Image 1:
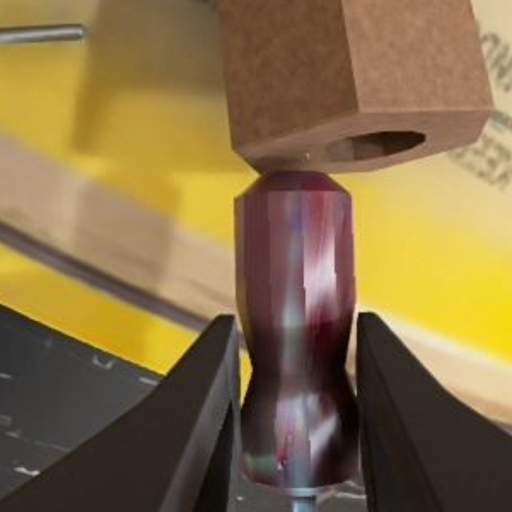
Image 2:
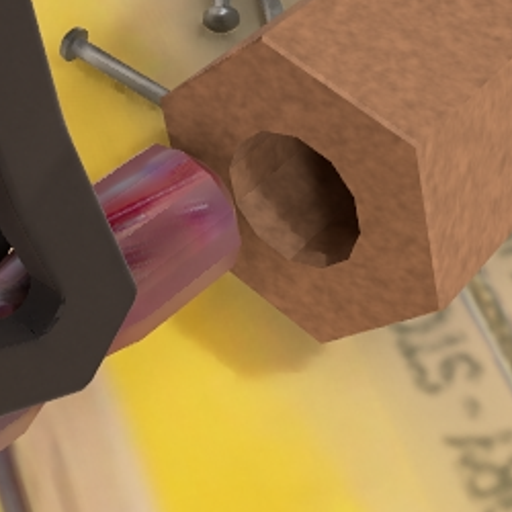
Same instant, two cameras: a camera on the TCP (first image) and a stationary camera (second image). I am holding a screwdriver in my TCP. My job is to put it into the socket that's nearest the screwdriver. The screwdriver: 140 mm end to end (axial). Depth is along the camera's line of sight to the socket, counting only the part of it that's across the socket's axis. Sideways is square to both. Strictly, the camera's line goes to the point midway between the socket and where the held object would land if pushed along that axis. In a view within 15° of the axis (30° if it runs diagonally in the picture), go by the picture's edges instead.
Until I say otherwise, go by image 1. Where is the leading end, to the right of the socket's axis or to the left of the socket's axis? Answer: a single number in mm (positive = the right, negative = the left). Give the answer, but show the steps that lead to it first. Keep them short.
Leading end at (293, 175), socket at (366, 147)
Gap along the axis ≈ 2.8 mm
Pushed straight in, it lands at (291, 160)
Its miss has a component of 76.6 px to the left
Scale that way ≈ 5.68 px/mm
Offset = 76.6 / 5.68 = 13.5 mm
So: -13.5

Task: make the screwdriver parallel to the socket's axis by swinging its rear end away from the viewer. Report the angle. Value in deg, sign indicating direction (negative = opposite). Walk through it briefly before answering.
If it were straight, the screwdriver would be seen about 79° from end-on
It's seen about 82° from end-on
Its rear end leans 82 - 79 = 3° away from the viewer, so its leading end points toward the viewer
So: -3

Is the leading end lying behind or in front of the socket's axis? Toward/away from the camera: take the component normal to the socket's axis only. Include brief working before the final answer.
Image 1: leading end at (293, 175), socket at (366, 147)
Image 2: leading end at (204, 194), socket at (292, 200)
Let g be the gap along the axis, d the offset away from image 1's camera, and s the offset to the right in image 1
s ≈ -13.5 mm
In image 1 it looks 2.8 mm out along the axis: 0.98 g + 0.21 d + 0.01 s = 2.8
In image 2 it looks -8.8 mm across the axis (down is positive): 0.7 d + 0.72 s = -8.8
Solving: g = 2.7 mm, d = 1.3 mm
So: behind

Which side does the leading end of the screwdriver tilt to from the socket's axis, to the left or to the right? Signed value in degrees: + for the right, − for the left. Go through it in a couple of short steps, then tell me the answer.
Leading end at (293, 175)
50 mm back along its center line: (302, 456)
If it were straight, that would be at (331, 456)
The difference has a component of 29.9 px to the left
At about 5.87 px/mm, that's 29.9 / 5.87 = 5.1 mm
Its rear end leans asin(5.1 / 50) = 6° that way, so its leading end points to the right
So: 6

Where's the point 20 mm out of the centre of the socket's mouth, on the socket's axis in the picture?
(384, 260)

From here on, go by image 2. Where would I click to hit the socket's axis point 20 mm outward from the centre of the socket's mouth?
(202, 279)

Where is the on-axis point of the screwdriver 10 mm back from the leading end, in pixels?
(155, 231)

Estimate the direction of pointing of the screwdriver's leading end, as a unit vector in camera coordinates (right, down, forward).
[0.69, -0.45, 0.56]

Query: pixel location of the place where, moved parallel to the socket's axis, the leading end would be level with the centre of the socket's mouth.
(216, 185)

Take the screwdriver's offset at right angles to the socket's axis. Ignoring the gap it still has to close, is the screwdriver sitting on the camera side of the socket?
No

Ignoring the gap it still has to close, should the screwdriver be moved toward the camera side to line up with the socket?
Yes
